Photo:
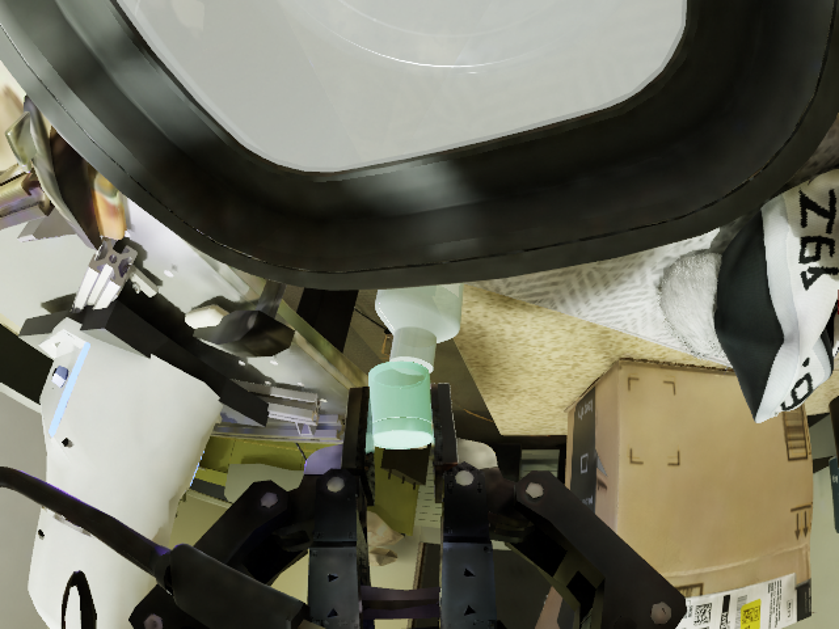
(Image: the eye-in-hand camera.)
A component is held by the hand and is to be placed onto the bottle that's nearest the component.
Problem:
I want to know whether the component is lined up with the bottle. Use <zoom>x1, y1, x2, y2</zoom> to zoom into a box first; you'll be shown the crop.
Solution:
<zoom>330, 260, 520, 450</zoom>
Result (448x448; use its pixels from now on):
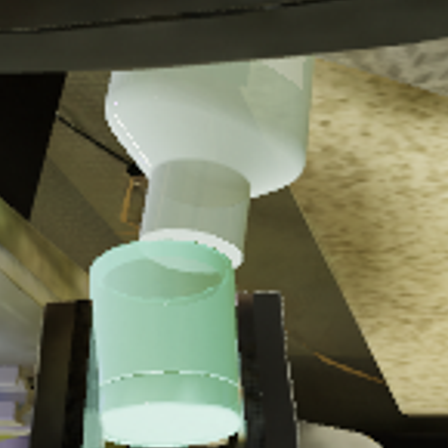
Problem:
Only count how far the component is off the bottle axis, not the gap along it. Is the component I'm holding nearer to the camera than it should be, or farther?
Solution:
It's nearer than it should be.
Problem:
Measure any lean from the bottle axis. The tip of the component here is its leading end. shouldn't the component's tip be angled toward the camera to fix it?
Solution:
yes
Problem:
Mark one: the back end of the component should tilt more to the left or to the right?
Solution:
left
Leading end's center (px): (161, 271)
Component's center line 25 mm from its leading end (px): (167, 424)
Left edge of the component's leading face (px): (89, 270)
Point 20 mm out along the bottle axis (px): (172, 365)
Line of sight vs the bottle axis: 67°
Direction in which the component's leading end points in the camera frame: [-0.05, -0.83, 0.55]
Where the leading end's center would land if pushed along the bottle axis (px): (169, 228)
